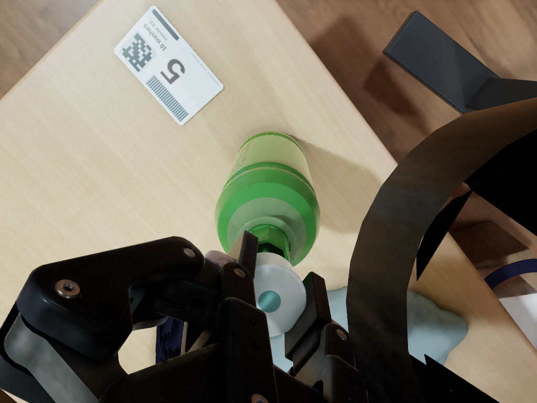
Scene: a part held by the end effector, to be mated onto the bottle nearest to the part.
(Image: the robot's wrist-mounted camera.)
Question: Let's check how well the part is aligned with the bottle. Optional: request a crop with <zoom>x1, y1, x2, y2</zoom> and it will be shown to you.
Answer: <zoom>200, 200, 340, 340</zoom>
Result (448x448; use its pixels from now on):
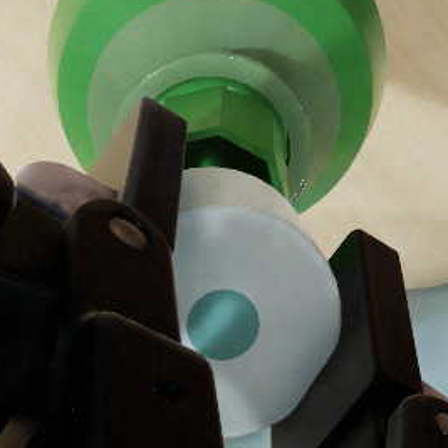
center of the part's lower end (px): (205, 271)
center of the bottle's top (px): (208, 199)
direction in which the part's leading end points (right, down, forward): [-0.12, -0.13, 0.98]
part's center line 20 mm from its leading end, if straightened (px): (200, 351)
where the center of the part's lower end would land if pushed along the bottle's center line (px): (209, 198)
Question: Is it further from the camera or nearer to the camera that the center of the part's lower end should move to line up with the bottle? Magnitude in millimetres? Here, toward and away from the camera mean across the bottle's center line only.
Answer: further, 0.3 mm
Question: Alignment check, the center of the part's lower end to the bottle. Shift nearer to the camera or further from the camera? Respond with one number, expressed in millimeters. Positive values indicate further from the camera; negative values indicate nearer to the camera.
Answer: 0.3
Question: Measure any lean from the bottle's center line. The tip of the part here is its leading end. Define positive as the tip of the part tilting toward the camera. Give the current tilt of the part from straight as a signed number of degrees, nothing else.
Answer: -11
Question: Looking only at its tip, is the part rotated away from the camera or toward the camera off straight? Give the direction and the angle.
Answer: Away from the camera, 11°
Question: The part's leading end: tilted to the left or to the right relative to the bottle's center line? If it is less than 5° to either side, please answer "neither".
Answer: left
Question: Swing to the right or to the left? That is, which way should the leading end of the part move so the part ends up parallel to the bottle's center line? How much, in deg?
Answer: right, 7°
